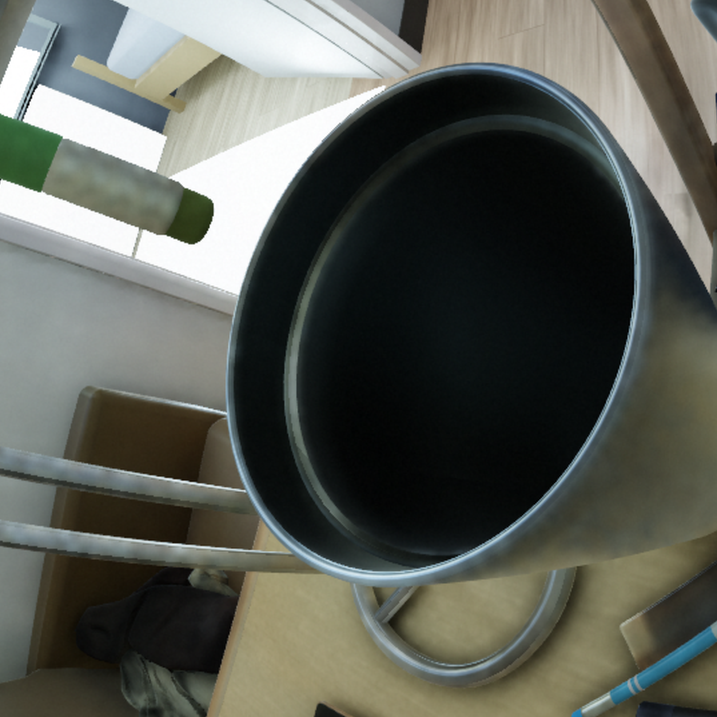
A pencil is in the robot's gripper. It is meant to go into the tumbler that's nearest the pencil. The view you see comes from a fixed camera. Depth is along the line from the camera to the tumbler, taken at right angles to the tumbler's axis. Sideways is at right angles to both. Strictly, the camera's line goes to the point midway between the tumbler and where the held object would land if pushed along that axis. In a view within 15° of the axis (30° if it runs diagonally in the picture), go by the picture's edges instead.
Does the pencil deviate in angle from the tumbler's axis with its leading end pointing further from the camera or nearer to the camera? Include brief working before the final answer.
If it were straight, the pencil would be seen about 66° from end-on
It's seen about 75° from end-on
Its tail end leans 75 - 66 = 9° further from the camera, so its leading end points nearer to the camera
Final answer: nearer

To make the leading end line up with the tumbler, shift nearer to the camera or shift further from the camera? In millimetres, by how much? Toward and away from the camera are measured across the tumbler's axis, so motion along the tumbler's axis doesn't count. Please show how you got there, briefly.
Leading end at [206, 224], tumbler at [377, 298]
Gap along the axis ≈ 28.0 mm
Pushed straight in, it lands at [371, 294]
Its miss has a component of 7.0 px further from the camera
Scale that way ≈ 4.62 px/mm
Offset = 7.0 / 4.62 = 1.5 mm
Final answer: 1.5 mm nearer
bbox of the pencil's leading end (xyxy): [195, 200, 218, 247]
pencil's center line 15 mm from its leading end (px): [88, 177]
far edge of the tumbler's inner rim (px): [257, 246]
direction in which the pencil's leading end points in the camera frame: [0.87, 0.29, 0.39]
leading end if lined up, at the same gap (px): [210, 227]
